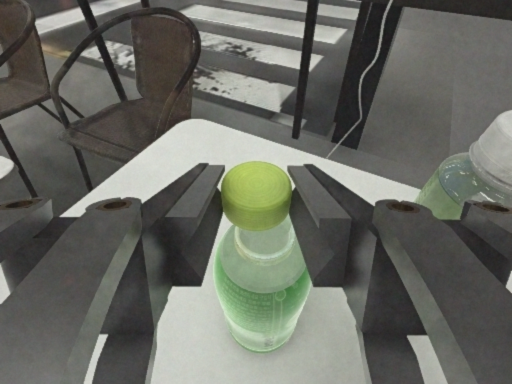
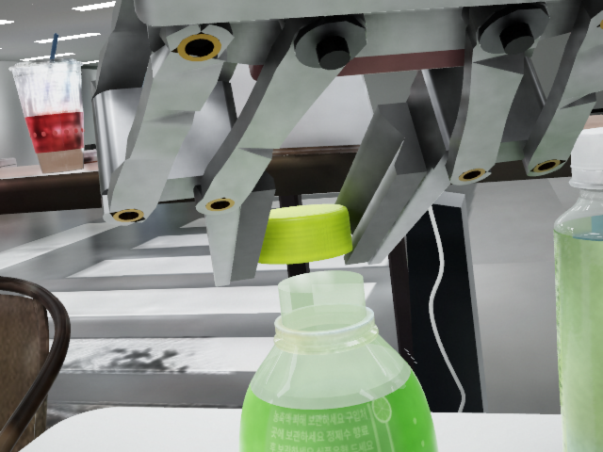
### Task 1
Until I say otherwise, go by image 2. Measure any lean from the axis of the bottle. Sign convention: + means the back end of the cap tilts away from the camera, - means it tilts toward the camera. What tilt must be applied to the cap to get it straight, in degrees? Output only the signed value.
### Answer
-2

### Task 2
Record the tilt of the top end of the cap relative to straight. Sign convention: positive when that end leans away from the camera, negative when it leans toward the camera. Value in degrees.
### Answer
2°

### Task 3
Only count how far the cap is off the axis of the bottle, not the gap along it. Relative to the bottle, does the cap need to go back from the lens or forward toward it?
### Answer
Forward toward the lens, 1.2 mm.

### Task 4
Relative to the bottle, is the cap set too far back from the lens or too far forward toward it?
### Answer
Too far back from the lens, 1.2 mm.

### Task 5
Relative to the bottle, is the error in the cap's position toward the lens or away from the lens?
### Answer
Away from the lens

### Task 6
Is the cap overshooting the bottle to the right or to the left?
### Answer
left

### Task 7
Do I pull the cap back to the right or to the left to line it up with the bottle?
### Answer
right
